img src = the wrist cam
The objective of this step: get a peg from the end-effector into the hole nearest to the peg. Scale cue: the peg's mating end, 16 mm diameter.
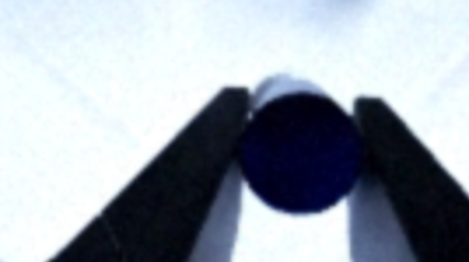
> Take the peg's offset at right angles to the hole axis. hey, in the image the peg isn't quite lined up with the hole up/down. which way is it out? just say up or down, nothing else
up
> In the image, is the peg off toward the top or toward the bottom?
Top
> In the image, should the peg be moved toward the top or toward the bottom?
Bottom
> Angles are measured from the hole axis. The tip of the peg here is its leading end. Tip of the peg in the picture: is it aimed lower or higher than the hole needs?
lower
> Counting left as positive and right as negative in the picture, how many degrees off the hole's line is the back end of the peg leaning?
3°
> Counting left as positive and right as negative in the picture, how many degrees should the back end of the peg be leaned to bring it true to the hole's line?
-3°
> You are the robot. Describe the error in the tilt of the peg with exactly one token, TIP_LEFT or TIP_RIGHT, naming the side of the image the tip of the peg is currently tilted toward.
TIP_RIGHT
